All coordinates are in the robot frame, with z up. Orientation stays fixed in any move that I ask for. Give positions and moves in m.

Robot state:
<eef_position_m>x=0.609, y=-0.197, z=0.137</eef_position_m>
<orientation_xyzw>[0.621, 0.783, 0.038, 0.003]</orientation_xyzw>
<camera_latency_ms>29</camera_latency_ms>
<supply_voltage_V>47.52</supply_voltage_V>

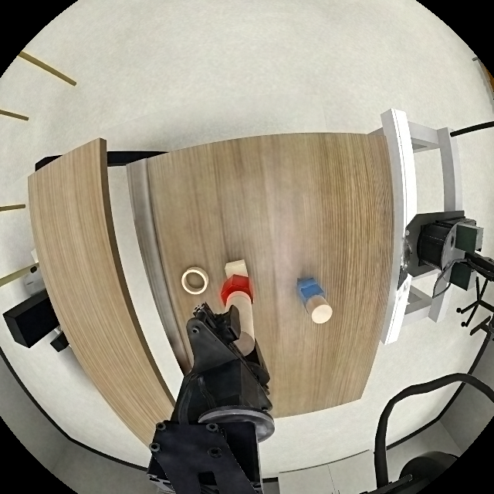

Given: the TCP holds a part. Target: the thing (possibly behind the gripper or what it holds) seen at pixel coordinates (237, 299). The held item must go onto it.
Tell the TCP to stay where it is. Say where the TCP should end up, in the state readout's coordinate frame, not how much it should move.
x=0.609, y=-0.197, z=0.137
